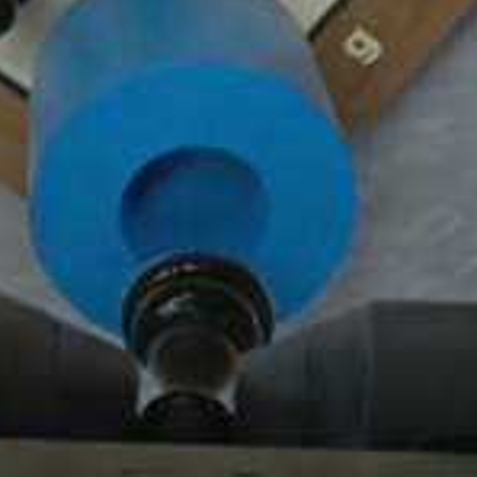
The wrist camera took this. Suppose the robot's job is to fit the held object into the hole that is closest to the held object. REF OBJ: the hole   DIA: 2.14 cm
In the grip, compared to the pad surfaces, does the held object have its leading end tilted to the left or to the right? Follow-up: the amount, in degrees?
2.3 deg right
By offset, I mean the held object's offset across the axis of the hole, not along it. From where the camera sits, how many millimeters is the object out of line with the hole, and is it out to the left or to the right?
1.7 mm, to the left
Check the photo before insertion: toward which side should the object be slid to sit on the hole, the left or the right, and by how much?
The right, 1.7 mm
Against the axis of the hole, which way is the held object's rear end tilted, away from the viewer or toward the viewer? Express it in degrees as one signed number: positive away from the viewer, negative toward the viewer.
0.9
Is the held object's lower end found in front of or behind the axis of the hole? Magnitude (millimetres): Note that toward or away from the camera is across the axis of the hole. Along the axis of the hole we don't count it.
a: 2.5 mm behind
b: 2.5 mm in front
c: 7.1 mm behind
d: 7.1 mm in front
d
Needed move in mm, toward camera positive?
-7.1 mm
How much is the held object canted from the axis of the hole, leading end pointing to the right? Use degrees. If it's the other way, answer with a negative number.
8.6
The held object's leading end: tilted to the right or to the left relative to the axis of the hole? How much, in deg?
8.6 deg right
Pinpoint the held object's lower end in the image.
(198, 311)
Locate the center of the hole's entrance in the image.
(194, 213)
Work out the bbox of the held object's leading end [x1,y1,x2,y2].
[121, 246, 275, 373]
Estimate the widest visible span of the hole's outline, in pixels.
152
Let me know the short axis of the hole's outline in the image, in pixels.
131
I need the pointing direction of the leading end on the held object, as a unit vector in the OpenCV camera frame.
[0.07, -0.49, 0.87]
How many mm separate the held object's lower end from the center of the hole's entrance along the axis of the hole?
35.6 mm
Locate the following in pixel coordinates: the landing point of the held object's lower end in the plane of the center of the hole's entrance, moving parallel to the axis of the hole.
(175, 171)
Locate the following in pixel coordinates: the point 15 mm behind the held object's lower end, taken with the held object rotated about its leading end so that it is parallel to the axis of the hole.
(210, 384)
